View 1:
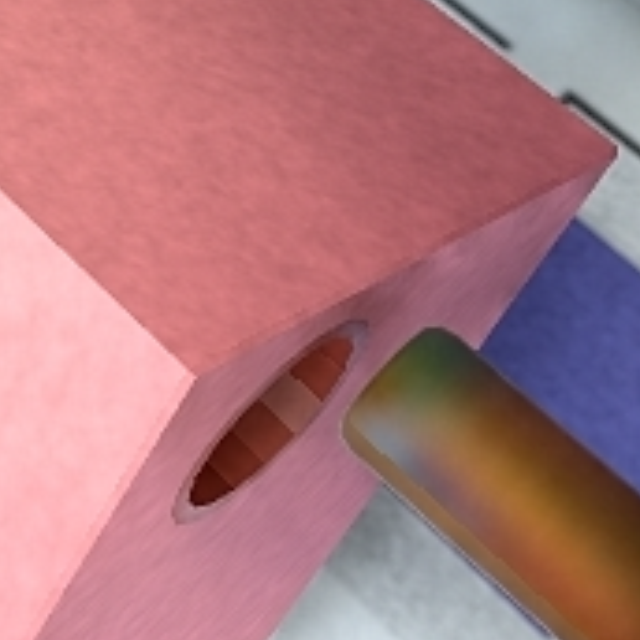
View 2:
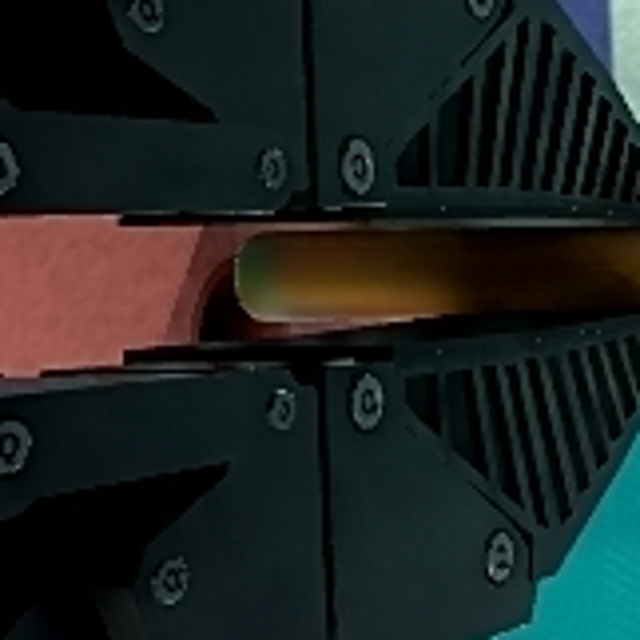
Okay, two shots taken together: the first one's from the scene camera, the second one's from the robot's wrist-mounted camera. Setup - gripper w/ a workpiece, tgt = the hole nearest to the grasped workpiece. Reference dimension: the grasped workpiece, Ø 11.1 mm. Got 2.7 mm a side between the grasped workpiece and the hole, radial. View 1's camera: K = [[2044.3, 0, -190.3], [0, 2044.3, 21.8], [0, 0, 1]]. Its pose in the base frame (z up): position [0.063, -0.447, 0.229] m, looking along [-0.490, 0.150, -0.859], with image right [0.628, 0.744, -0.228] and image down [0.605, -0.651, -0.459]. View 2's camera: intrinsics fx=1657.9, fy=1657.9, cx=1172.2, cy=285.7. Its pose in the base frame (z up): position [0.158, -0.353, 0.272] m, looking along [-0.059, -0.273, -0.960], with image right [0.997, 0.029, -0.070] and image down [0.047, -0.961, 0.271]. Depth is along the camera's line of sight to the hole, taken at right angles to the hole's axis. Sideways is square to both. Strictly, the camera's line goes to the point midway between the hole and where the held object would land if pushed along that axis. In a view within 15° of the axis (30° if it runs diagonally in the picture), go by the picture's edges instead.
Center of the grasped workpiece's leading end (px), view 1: [381, 373]
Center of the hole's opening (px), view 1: [271, 422]
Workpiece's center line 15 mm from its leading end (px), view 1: [552, 526]
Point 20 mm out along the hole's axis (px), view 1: [492, 631]
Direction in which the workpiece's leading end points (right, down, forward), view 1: [-0.68, -0.63, 0.37]
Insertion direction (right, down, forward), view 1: [-0.63, -0.60, 0.49]
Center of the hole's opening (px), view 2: [242, 332]
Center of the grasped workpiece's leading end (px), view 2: [251, 276]
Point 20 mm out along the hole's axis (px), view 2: [396, 340]
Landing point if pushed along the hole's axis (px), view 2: [227, 275]
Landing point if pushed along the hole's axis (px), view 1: [348, 343]
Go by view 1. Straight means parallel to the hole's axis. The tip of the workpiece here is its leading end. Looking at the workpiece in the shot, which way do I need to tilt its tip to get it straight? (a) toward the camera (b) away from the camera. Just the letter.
b
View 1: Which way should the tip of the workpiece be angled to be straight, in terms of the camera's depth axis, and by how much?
Away from the camera, 8°
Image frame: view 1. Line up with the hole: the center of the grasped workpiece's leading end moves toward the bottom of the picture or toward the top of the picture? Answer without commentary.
Down
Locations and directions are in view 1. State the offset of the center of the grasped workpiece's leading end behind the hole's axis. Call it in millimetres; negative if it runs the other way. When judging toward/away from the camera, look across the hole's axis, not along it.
0.4
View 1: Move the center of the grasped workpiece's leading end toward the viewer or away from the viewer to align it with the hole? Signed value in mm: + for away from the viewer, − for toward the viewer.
-0.4
